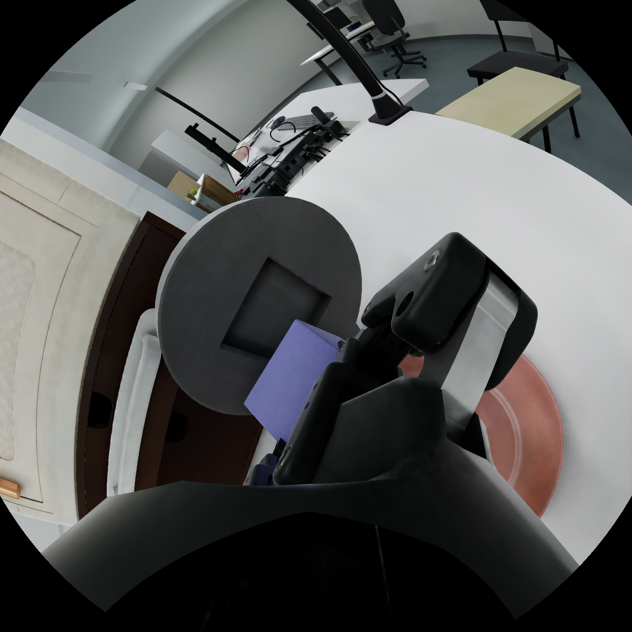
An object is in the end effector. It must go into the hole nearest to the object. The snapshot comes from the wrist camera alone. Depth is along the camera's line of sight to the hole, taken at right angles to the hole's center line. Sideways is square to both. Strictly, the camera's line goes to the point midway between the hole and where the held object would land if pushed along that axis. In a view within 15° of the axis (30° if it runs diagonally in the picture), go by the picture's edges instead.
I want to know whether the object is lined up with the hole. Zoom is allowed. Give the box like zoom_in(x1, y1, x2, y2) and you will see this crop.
zoom_in(170, 140, 440, 410)
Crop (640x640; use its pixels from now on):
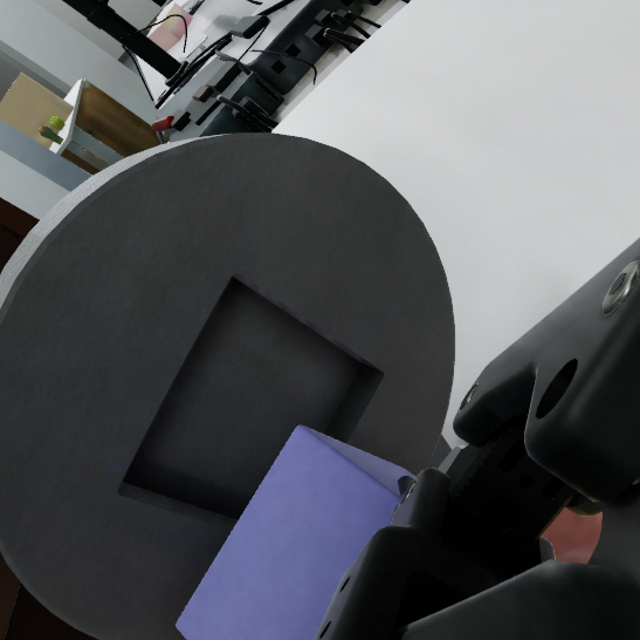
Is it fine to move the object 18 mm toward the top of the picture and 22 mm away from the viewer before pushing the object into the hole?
Not yet. That move goes the wrong way. Tilt the object's tail end 14 degrees toward the viewer, pivoting on its leading end. Move the object 18 mm toward the top of the picture and 22 mm toward the viewer. Then push it straight in.
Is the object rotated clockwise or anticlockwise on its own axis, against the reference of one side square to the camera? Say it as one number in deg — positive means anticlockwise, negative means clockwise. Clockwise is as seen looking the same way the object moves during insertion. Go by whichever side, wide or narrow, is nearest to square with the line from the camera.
18
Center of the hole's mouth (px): [264, 427]
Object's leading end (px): [299, 539]
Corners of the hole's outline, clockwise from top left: [235, 270], [385, 373], [289, 546], [115, 493]
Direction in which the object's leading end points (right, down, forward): [-0.70, -0.48, 0.52]
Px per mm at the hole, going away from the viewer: 2.9
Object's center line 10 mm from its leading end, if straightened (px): [321, 557]
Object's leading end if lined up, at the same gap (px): [295, 448]
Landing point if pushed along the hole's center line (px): [270, 513]
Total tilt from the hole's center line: 14 degrees
